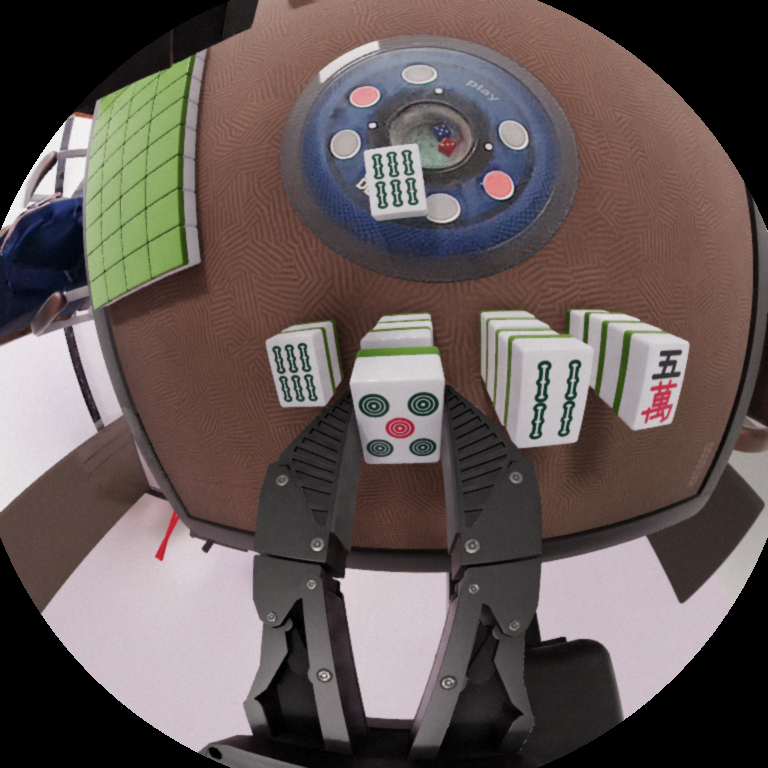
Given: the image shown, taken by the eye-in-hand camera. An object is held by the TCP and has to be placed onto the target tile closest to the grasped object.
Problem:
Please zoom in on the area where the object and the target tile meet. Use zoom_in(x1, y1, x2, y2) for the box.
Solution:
zoom_in(250, 280, 450, 480)
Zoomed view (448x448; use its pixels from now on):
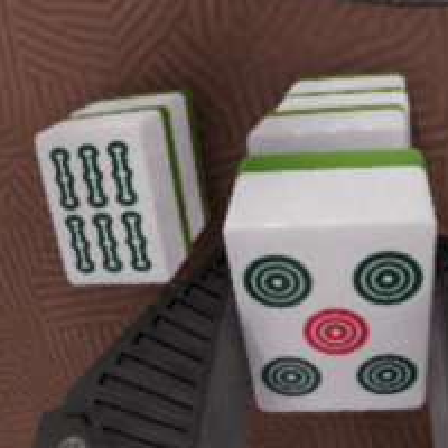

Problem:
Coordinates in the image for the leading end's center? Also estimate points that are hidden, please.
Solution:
(337, 249)

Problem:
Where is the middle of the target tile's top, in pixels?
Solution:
(333, 234)

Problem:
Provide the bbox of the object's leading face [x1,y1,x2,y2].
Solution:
[239, 144, 422, 333]

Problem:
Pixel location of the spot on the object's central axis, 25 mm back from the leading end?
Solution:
(335, 332)

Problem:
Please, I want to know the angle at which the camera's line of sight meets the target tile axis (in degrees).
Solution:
23°

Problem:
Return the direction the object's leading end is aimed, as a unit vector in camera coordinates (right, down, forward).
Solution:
[0.06, -0.59, 0.81]

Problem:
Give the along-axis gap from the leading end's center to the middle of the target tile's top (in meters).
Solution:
0.0090 m

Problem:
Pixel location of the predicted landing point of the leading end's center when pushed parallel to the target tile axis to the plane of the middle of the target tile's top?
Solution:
(340, 233)

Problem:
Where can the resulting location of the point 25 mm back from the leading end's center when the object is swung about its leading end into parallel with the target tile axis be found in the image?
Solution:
(325, 306)

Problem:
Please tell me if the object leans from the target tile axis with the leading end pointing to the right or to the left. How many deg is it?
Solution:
Left, 7°

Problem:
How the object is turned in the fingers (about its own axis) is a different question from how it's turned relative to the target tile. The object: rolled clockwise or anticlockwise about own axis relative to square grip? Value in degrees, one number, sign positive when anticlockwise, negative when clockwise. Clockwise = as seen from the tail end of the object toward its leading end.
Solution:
0

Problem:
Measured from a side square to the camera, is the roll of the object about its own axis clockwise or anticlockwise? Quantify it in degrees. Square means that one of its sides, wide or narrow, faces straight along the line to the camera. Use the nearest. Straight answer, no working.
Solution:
Anticlockwise, 4°

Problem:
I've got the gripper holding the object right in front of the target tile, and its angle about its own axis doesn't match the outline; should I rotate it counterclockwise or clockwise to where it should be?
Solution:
Rotate it 2° counterclockwise.

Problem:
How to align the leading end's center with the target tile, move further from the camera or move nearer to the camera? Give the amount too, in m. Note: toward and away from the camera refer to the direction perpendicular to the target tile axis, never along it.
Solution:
Further, 0.0005 m

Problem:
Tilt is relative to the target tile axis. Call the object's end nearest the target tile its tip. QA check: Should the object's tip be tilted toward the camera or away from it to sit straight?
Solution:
The tip should be tilted 12° away from the camera.

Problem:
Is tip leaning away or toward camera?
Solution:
toward
